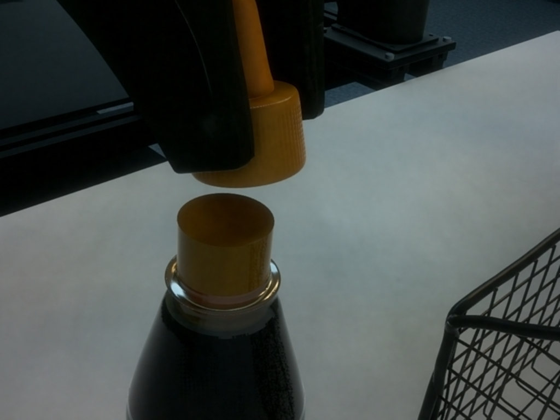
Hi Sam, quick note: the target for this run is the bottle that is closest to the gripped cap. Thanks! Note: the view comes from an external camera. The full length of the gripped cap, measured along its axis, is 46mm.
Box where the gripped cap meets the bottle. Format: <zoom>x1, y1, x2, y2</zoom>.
<zoom>110, 50, 370, 310</zoom>
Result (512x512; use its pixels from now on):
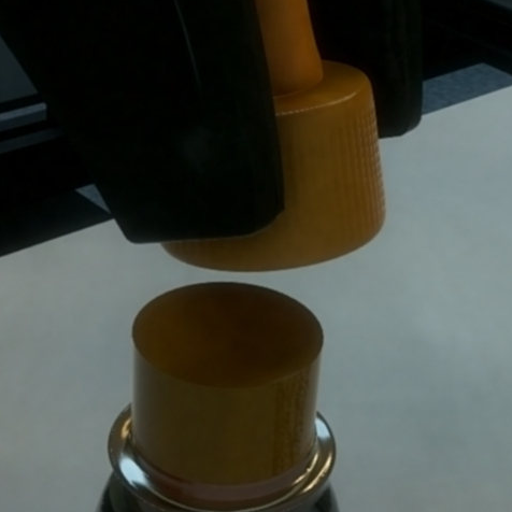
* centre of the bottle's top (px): [228, 331]
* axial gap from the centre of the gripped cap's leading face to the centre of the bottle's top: 8.7 mm
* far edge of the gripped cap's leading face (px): [275, 187]
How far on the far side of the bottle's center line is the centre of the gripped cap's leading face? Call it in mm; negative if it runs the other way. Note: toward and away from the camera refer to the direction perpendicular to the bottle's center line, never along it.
13.4
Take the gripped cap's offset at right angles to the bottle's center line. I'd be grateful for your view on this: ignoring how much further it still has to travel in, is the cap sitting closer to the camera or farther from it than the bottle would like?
farther
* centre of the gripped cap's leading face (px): [272, 226]
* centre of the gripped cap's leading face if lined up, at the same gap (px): [231, 275]
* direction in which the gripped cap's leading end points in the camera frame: [0.07, 0.90, 0.43]
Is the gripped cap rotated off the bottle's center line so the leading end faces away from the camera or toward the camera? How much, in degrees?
toward, 7 degrees
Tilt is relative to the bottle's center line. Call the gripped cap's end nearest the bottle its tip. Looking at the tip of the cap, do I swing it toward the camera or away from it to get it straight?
Away
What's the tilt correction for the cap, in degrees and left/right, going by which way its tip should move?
9° left
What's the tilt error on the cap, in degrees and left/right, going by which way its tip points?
9° right
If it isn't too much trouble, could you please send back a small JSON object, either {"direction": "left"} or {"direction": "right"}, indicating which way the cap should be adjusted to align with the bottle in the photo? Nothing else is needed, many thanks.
{"direction": "left"}
